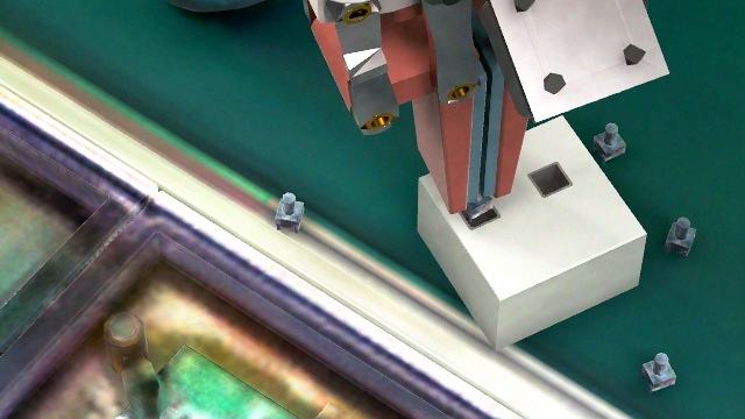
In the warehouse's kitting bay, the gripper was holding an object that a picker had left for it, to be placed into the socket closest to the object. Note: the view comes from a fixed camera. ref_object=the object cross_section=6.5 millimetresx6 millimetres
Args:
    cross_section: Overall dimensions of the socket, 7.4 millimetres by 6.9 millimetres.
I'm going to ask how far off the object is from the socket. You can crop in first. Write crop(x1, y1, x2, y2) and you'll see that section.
crop(420, 160, 540, 280)
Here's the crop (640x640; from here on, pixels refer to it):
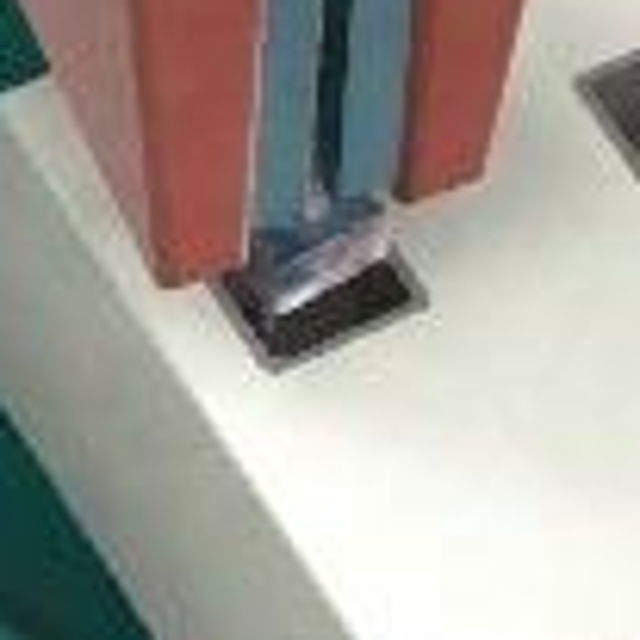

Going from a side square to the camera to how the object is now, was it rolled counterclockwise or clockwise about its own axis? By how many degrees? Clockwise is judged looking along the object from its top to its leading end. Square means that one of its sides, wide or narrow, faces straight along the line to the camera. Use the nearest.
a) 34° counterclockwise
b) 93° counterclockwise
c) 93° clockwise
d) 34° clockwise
a

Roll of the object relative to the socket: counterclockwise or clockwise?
counterclockwise

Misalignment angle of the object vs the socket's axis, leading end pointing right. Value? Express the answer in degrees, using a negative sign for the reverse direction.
2

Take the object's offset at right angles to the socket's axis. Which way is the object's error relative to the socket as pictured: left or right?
Left

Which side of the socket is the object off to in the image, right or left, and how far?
Left, 1 mm

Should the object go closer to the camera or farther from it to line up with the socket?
Farther

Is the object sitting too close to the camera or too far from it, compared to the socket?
Too close

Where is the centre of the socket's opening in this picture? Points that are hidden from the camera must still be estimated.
(308, 276)

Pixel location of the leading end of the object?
(295, 262)

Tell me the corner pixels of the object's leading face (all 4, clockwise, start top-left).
(203, 256), (321, 191), (387, 268), (269, 333)

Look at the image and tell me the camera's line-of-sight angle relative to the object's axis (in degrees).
36

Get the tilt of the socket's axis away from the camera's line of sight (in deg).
34

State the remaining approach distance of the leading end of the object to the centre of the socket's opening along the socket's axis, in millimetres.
3 mm

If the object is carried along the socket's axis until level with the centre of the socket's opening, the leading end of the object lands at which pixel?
(292, 302)

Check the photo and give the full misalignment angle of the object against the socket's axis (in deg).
3
